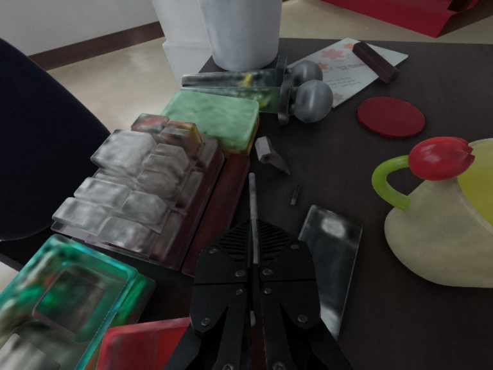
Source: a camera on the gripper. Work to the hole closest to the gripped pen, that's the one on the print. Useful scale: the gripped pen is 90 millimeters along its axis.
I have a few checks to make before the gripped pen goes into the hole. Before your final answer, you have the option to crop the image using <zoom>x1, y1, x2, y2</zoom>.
<zoom>190, 130, 290, 230</zoom>
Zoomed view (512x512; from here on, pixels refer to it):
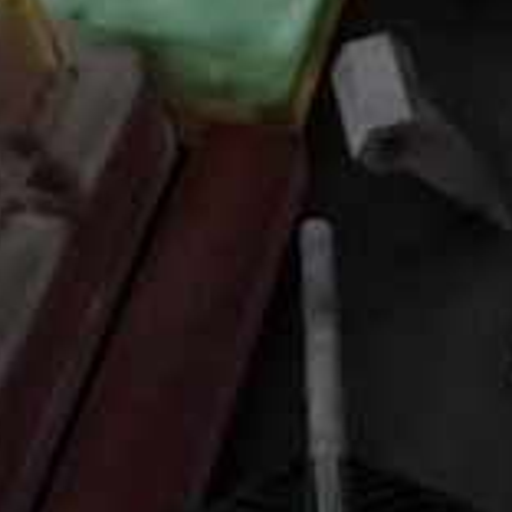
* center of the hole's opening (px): x=394, y=147
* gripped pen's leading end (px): x=315, y=226
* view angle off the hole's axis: 51.9°
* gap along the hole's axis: 12.1 mm
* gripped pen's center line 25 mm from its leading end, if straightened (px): x=337, y=328
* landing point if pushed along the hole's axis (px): x=306, y=182
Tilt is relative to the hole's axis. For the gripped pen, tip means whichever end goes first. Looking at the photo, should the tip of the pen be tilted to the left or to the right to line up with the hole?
To the left.
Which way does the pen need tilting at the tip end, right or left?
Left
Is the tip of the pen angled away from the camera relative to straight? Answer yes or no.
yes
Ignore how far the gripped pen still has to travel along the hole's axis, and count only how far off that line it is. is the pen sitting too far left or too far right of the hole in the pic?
too far left
